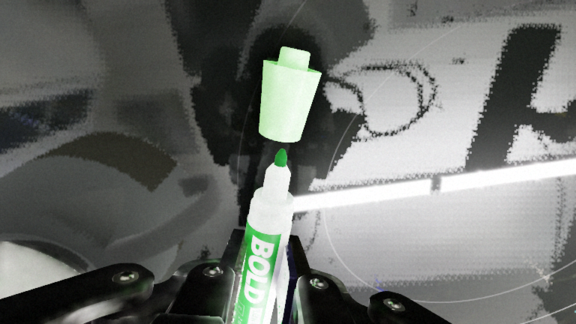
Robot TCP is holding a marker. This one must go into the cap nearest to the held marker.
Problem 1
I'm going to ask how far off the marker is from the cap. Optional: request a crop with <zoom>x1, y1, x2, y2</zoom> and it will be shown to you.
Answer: <zoom>210, 90, 340, 220</zoom>
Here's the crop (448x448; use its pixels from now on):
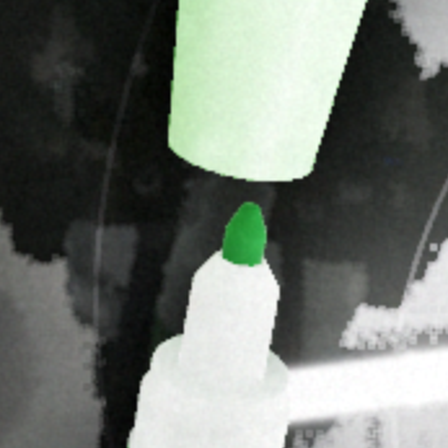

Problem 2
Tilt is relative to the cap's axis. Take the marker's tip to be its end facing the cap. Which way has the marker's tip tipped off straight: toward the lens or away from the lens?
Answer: Away from the lens, by 4°.

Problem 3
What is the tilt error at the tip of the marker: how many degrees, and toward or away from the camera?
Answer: 4° away from the camera

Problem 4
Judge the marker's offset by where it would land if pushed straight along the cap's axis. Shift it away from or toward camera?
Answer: Away

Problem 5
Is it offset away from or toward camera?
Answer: Toward

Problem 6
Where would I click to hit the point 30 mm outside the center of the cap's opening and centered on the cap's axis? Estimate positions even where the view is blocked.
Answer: (196, 386)

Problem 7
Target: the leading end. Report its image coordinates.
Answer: (251, 204)

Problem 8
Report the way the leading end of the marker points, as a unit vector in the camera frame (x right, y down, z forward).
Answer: [0.18, -0.91, -0.36]

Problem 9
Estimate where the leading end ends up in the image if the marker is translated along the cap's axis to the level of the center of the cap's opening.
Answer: (258, 168)

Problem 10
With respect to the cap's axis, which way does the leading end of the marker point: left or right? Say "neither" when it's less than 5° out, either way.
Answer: neither

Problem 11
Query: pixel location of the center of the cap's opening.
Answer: (240, 152)
